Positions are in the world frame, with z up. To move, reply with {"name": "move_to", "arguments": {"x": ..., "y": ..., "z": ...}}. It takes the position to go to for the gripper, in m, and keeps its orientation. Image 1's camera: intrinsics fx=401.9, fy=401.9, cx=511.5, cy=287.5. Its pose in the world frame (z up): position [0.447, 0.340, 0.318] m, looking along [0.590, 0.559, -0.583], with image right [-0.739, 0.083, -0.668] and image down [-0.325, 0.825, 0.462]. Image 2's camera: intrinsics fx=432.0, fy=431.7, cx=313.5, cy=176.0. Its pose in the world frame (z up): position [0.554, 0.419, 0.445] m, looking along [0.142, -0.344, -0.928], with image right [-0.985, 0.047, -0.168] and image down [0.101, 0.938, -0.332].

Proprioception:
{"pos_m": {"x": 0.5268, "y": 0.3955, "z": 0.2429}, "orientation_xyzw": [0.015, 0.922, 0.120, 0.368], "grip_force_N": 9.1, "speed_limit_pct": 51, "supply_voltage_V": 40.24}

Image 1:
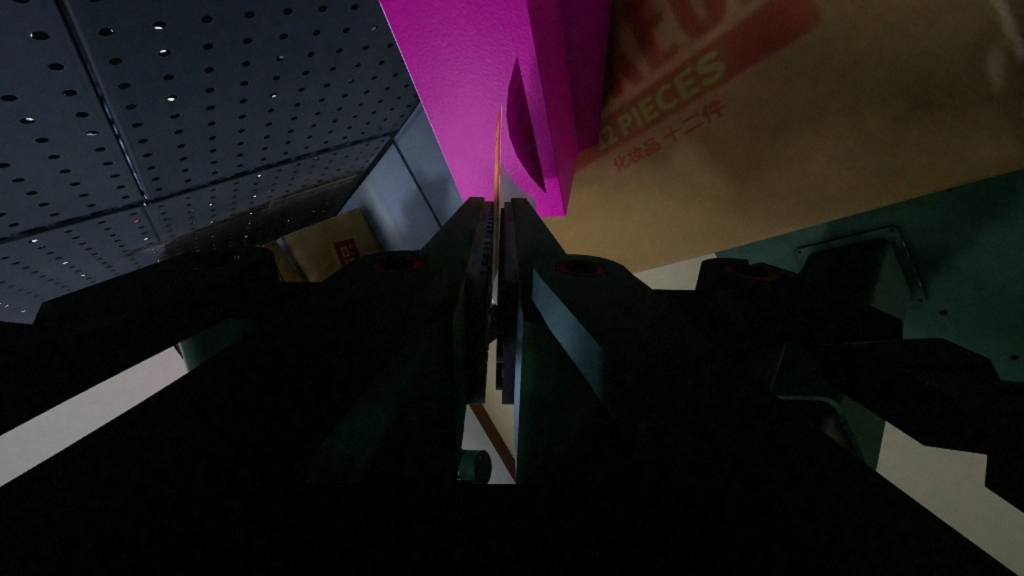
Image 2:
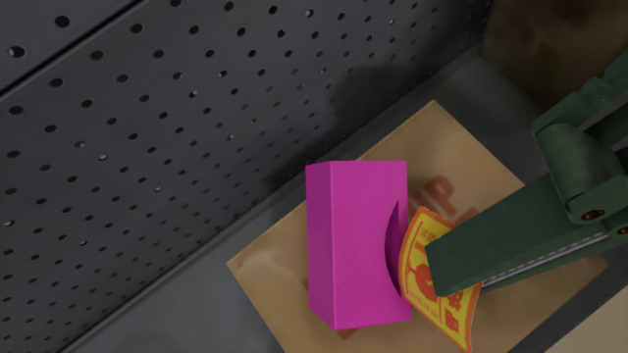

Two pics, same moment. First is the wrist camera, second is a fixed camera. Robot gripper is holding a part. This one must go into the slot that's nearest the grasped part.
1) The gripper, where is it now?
{"x": 0.5268, "y": 0.3955, "z": 0.2429}

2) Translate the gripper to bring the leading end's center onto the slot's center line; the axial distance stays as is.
{"name": "move_to", "arguments": {"x": 0.5264, "y": 0.3957, "z": 0.2426}}

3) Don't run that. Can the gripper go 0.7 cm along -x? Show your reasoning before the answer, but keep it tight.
Now at {"x": 0.5268, "y": 0.3955, "z": 0.2429}
Move by {"x": -0.0070, "y": 0.0000, "z": 0.0000}
x: 0.5268 - 0.0070 = 0.5198
y: 0.3955 + 0.0000 = 0.3955
z: 0.2429 + 0.0000 = 0.2429
Final answer: {"name": "move_to", "arguments": {"x": 0.5198, "y": 0.3955, "z": 0.2429}}
